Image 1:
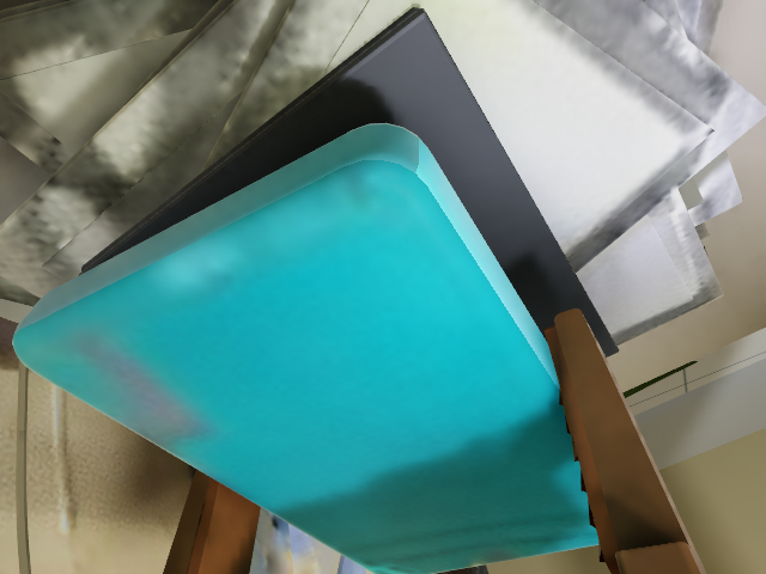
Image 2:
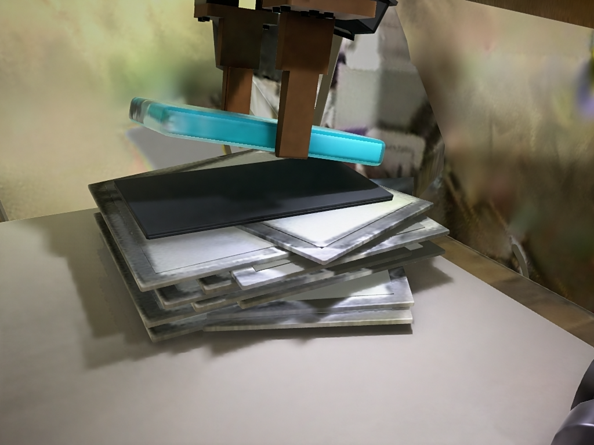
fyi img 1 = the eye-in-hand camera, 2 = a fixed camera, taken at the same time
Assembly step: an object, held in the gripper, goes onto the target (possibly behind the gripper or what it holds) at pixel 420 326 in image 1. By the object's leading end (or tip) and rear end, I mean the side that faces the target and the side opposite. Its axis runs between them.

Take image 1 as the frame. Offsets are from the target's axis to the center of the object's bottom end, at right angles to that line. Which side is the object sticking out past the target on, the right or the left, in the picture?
left
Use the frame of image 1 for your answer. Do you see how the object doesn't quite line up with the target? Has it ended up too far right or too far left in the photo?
It's ended up too far left.
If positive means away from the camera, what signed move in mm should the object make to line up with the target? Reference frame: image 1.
+2.0 mm
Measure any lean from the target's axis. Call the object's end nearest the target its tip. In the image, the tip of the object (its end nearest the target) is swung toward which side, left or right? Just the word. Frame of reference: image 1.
right
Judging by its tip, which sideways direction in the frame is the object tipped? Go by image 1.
Right
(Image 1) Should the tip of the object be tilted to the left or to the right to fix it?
The tip should be tilted to the left.
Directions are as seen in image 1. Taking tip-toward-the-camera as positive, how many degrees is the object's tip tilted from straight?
-10 degrees
